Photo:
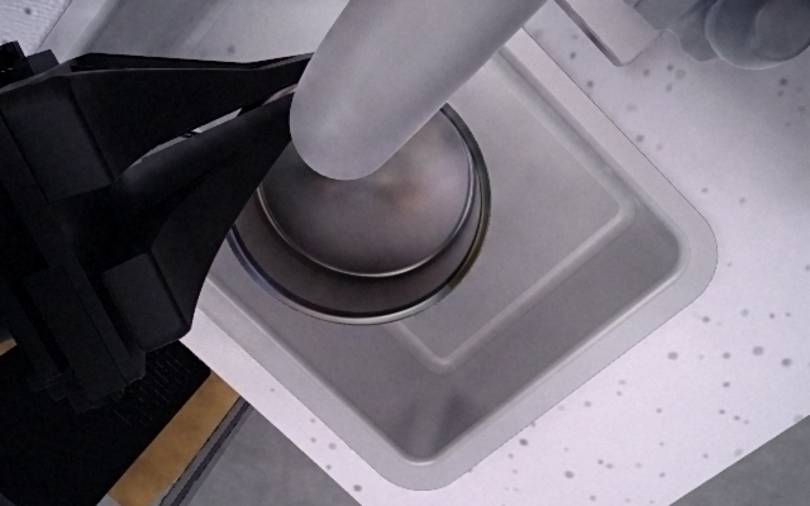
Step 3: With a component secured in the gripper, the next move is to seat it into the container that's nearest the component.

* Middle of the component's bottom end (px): [363, 177]
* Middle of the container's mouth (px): [350, 182]
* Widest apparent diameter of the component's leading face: 223 px
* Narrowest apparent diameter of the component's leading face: 208 px
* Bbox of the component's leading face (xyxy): [254, 65, 473, 277]
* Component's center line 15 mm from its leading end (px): [357, 190]
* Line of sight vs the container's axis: 19 degrees
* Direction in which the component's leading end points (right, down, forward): [0.09, -0.41, 0.91]
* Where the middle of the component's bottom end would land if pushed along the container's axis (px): [372, 168]
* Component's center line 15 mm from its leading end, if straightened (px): [354, 186]
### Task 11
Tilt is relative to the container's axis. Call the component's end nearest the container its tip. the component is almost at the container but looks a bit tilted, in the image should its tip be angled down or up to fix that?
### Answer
its tip should be angled down.
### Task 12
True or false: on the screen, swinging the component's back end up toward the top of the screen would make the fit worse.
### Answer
False
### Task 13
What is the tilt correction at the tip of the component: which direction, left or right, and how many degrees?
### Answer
Right, 4°
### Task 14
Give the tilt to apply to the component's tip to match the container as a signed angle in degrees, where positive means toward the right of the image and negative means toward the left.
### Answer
+4°
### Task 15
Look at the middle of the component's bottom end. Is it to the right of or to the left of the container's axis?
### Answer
Right
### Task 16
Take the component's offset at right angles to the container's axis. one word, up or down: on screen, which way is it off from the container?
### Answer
up
